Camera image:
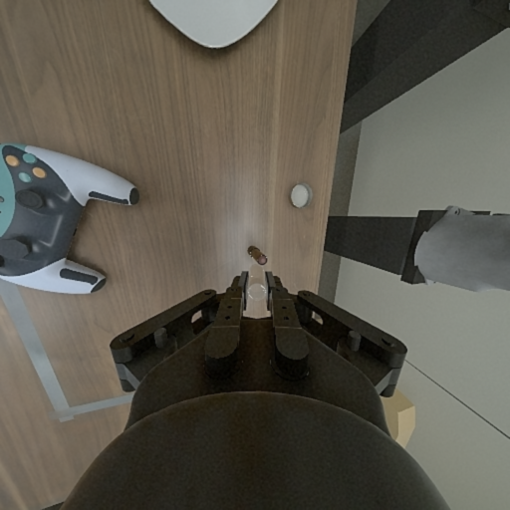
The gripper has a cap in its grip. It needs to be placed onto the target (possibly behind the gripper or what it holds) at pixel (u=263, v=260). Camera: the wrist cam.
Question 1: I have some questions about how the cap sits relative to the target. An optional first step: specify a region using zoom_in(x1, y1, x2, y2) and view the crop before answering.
zoom_in(210, 220, 310, 320)
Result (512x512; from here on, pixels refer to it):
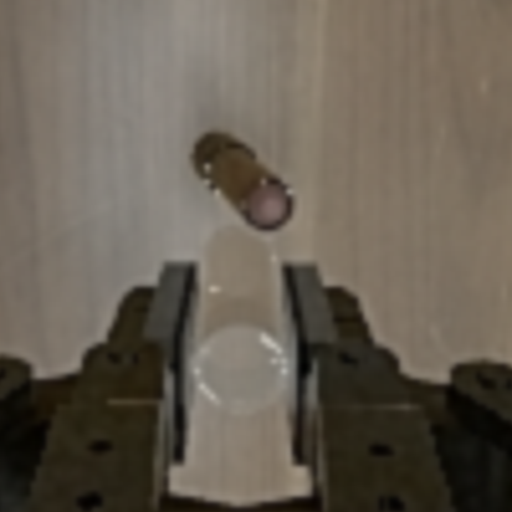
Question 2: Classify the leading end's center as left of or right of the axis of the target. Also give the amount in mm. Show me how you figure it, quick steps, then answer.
Leading end at (238, 260), target at (272, 208)
Gap along the axis ≈ 19.3 mm
Pushed straight on, it lands at (219, 234)
Its miss has a component of 52.8 px left
Scale that way ≈ 3.69 px/mm
Offset = 52.8 / 3.69 = 14.3 mm
Final answer: left, 14.3 mm
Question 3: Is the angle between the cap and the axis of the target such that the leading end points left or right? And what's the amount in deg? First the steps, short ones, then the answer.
Leading end at (238, 260)
50 mm back along its center line: (240, 363)
If it were straight, that would be at (312, 356)
The difference has a component of 69.7 px left
At about 5.42 px/mm, that's 69.7 / 5.42 = 12.9 mm
Its tail end leans asin(12.9 / 50) = 15° that way, so its leading end points right
Final answer: right, 15 deg
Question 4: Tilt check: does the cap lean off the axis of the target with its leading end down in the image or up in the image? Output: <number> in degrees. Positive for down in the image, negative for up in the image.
-1
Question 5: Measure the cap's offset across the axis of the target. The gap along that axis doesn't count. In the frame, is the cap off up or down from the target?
down
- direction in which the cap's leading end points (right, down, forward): [0.01, -0.26, 0.96]
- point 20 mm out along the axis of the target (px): (297, 231)
